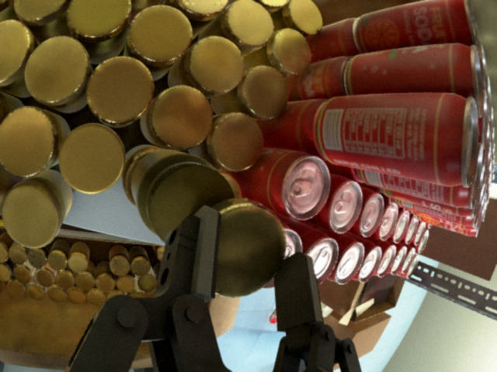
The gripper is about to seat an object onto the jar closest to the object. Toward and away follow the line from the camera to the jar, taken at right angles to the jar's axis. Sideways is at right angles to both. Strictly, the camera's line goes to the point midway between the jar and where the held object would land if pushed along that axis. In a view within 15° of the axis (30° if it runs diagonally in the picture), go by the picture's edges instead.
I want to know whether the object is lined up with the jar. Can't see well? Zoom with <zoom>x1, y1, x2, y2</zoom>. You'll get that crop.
<zoom>130, 130, 340, 340</zoom>
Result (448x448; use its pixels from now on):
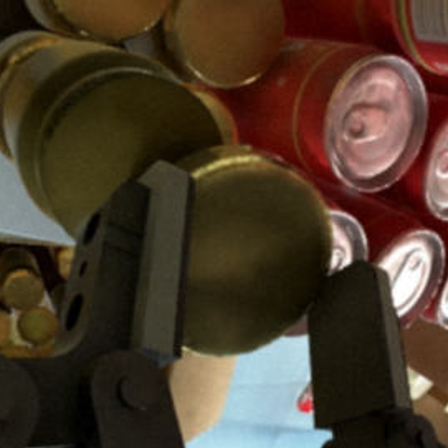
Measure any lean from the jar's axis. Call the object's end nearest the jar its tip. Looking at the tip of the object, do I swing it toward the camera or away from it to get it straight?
Toward
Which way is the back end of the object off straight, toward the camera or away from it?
Toward the camera, by 6°.
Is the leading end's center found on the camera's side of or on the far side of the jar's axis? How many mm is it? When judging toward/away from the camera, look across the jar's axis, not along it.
Far side, 27 mm
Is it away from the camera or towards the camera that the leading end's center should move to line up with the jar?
Towards
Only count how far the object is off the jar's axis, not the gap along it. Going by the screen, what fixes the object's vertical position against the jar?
Bring it higher
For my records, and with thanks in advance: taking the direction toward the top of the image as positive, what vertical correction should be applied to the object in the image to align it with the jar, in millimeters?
+1 mm
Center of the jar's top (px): [139, 171]
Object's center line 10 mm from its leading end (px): [242, 264]
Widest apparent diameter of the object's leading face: 210 px
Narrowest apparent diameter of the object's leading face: 181 px
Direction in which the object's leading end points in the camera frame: [-0.43, -0.13, 0.89]
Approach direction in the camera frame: [-0.51, -0.19, 0.84]
